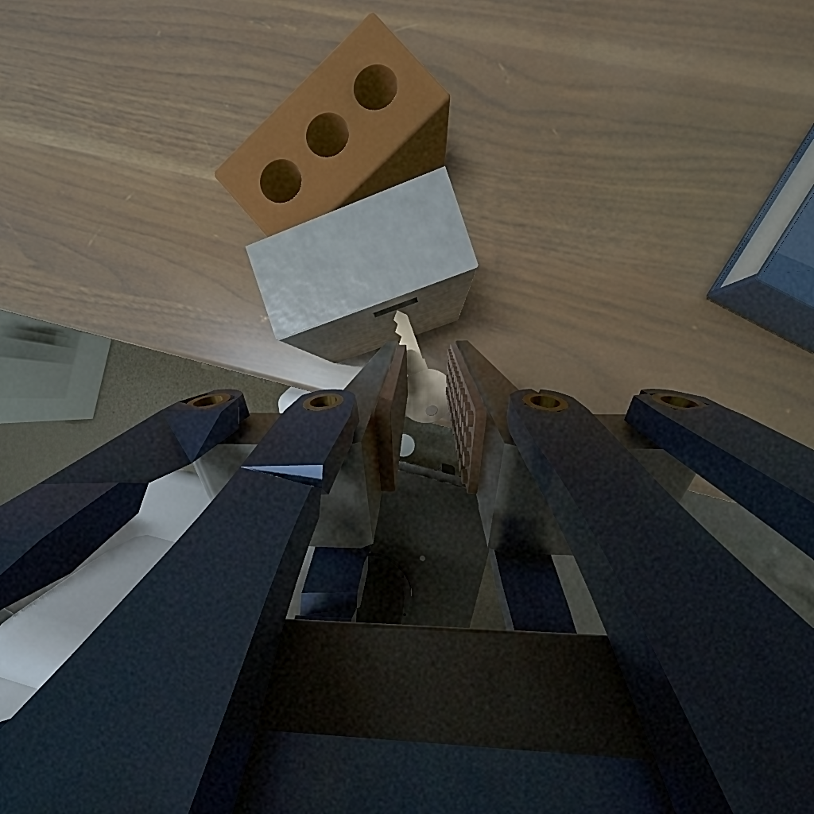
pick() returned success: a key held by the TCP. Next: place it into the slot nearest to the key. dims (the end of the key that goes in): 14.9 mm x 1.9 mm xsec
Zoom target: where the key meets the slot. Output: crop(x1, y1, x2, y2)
crop(290, 260, 490, 460)
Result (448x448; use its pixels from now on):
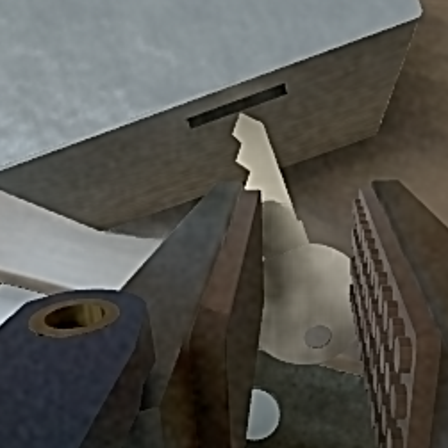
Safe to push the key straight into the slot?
Yes. It's lined up and straight, so guide it straight in.
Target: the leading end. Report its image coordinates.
(241, 114)
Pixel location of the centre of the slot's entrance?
(237, 106)
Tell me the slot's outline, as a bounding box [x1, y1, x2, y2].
[184, 82, 287, 129]
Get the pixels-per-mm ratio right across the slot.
5.8
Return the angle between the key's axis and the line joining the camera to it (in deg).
72°
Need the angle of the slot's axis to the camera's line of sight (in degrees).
70°
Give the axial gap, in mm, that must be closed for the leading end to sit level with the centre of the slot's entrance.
1.6 mm
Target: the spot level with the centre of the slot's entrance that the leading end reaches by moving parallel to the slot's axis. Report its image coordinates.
(238, 105)
